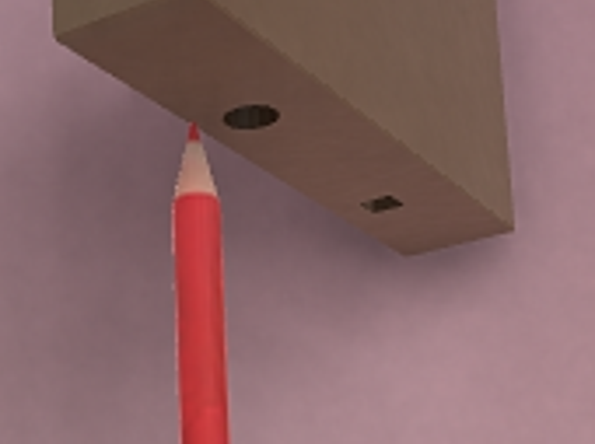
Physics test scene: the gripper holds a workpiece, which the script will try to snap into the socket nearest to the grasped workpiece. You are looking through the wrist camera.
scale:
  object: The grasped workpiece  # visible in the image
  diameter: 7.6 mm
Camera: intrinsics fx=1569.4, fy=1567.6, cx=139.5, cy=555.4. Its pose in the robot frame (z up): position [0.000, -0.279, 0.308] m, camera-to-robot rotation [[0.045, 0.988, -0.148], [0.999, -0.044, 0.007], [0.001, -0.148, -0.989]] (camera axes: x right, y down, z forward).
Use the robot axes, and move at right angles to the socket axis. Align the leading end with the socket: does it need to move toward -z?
Yes
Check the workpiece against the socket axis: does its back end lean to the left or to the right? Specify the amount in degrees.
Left, 1 degree
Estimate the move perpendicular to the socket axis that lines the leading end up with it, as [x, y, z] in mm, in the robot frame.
[0.0, 9.5, -3.0]
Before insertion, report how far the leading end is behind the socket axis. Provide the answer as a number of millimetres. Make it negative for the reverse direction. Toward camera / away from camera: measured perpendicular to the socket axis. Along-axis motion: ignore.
-4
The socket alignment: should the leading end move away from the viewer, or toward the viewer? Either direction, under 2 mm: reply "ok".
Away
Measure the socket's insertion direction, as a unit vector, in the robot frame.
[-1.00, 0.00, 0.00]
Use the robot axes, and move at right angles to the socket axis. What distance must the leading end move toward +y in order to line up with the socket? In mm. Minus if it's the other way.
+9
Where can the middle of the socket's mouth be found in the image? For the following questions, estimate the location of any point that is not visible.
(251, 117)
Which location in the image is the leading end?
(193, 123)
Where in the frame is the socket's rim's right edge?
(280, 115)
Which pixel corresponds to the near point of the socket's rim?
(251, 105)
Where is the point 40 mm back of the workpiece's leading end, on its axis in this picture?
(202, 367)
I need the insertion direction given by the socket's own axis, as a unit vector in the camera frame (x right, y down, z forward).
[-0.04, -0.99, 0.15]
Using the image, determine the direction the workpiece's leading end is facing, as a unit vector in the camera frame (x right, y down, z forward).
[-0.03, -0.98, 0.19]
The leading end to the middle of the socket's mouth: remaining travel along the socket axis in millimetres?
2 mm
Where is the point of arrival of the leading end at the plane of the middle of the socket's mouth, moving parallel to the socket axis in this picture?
(192, 112)
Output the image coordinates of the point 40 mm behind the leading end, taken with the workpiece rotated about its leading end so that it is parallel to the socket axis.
(206, 370)
